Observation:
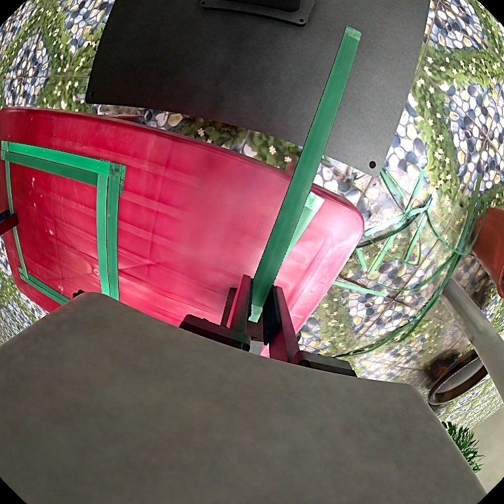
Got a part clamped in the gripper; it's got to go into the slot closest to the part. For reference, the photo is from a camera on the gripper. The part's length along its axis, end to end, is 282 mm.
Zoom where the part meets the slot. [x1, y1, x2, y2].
[170, 240, 310, 380]
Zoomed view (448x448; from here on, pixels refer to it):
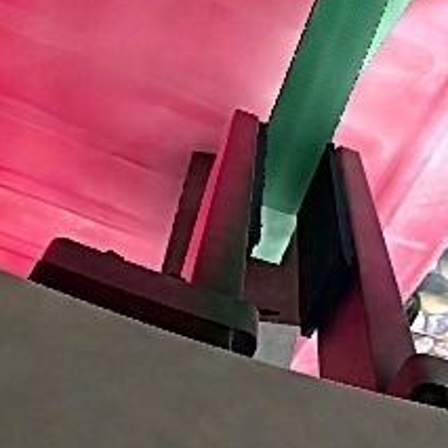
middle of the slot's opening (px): (250, 310)
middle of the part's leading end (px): (249, 254)
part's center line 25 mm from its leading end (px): (285, 167)
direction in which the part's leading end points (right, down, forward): [-0.35, 0.92, 0.18]
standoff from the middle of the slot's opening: 25.6 mm
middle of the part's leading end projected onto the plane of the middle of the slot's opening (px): (240, 319)

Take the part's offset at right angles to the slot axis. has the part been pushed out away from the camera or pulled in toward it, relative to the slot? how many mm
pulled in toward the camera, 3.6 mm

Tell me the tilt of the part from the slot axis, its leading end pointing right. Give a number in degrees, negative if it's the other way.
-13

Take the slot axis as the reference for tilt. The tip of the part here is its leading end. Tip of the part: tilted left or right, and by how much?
Left by 13°

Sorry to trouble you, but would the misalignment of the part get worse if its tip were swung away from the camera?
No

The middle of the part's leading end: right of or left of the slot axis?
left

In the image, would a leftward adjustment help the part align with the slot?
No
